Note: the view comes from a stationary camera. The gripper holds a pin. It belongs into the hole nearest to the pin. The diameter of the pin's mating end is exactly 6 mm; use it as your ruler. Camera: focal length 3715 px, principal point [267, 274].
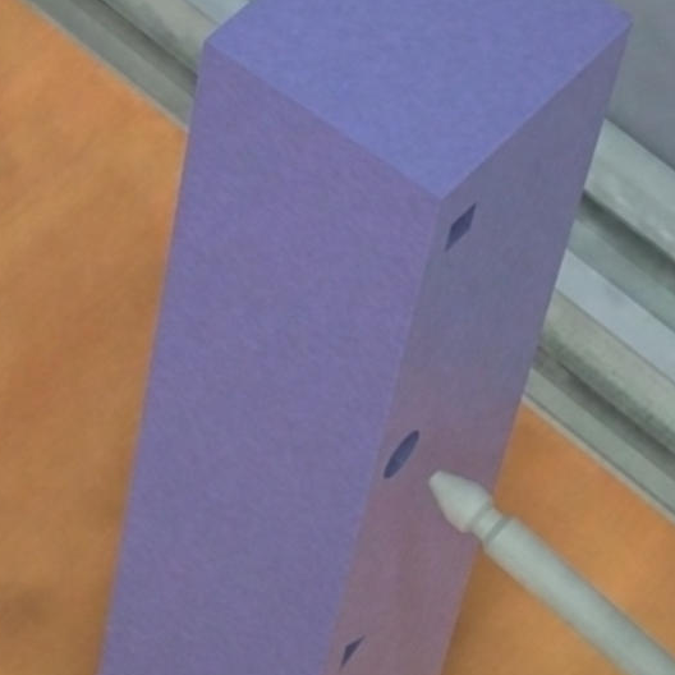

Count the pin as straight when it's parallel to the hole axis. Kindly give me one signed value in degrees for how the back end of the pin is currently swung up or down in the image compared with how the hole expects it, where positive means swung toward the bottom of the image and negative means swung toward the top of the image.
+6°
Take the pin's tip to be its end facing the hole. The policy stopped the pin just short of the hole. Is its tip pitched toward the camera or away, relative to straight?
Its tip is pitched toward the camera.
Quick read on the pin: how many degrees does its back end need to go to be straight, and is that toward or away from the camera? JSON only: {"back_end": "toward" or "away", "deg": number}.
{"back_end": "toward", "deg": 9}
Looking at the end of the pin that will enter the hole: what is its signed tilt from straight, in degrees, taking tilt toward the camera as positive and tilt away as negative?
9°
